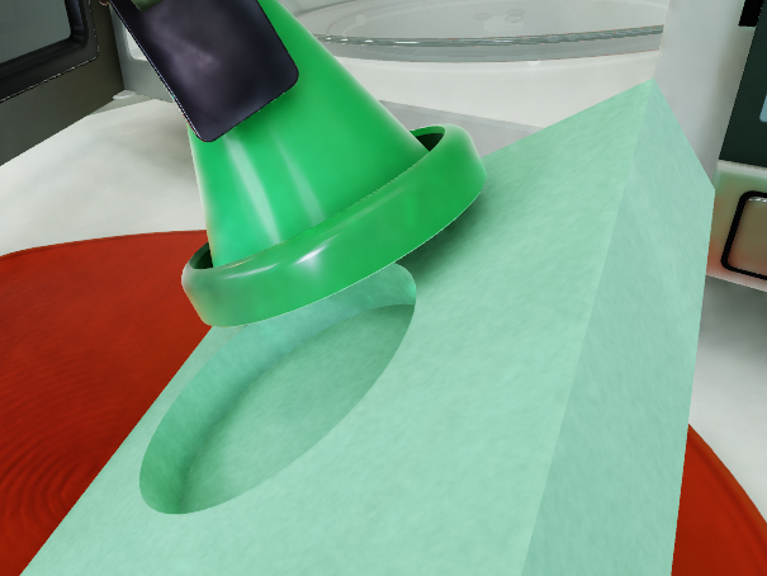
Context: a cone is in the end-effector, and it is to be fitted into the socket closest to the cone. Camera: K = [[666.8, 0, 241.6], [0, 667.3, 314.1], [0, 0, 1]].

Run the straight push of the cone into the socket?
No. Swing the cone's tail end 10 degrees left, pivoting on its leading end. Shift the cone 30 mm left and 14 mm to the near side. Then slide it straight in.
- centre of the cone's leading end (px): (335, 242)
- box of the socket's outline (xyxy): [139, 261, 415, 514]
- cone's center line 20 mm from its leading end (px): (294, 164)
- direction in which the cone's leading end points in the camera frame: [0.48, 0.84, 0.26]
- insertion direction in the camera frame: [0.63, 0.73, 0.28]
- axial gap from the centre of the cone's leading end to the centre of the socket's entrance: 9 mm
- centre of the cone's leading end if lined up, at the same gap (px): (241, 344)
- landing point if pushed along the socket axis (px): (357, 272)
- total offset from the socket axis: 33 mm
